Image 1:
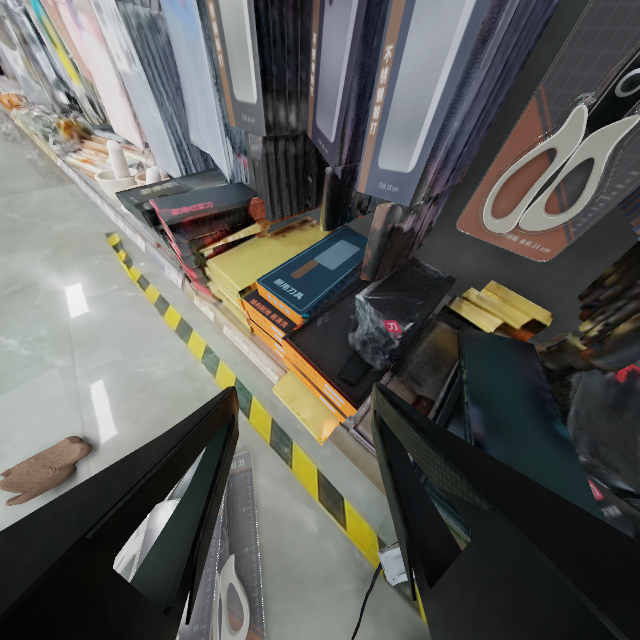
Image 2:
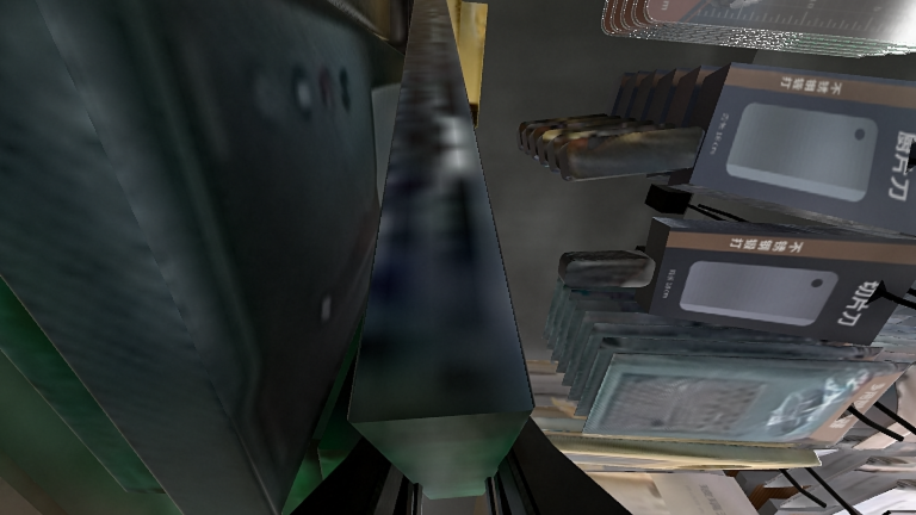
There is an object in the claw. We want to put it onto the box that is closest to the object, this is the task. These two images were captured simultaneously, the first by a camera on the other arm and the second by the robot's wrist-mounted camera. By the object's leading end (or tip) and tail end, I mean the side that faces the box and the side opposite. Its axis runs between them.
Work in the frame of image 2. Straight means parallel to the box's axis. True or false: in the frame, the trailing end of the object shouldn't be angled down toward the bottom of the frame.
False
